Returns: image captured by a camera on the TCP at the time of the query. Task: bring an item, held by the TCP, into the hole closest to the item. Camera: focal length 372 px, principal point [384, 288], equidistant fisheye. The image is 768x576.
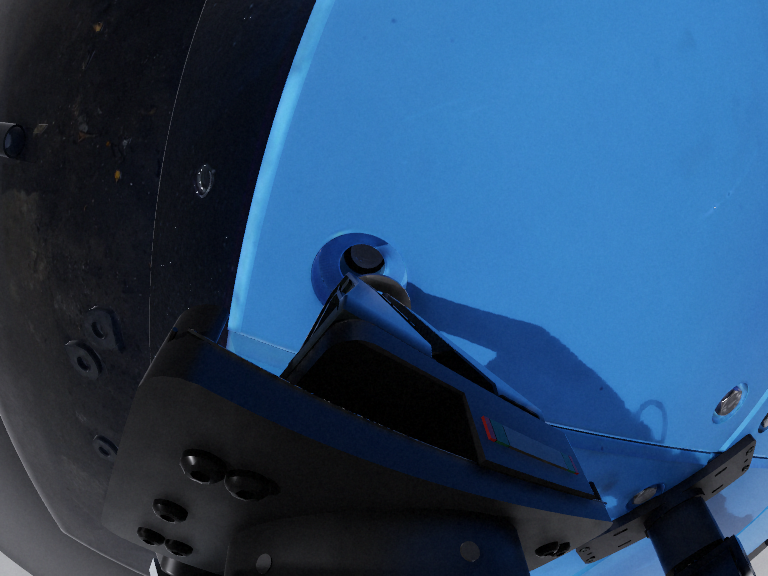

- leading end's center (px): [373, 308]
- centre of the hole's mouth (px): [358, 279]
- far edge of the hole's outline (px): [351, 320]
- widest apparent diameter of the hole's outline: 96 px
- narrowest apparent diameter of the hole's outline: 87 px
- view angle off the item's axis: 26 degrees
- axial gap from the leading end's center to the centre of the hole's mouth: 9 mm
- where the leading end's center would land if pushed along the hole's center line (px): [374, 297]

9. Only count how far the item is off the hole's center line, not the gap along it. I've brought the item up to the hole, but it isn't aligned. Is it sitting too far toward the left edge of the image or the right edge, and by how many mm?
The right edge, 8 mm

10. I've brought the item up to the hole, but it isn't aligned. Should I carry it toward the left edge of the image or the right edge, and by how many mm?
The left edge, 8 mm

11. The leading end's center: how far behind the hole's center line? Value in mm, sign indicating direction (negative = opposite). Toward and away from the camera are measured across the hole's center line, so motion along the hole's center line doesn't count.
+7

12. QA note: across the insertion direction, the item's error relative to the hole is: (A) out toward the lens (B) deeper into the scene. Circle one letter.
B

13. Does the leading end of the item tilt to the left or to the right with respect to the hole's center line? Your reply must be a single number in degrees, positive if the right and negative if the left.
-2
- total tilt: 4 degrees
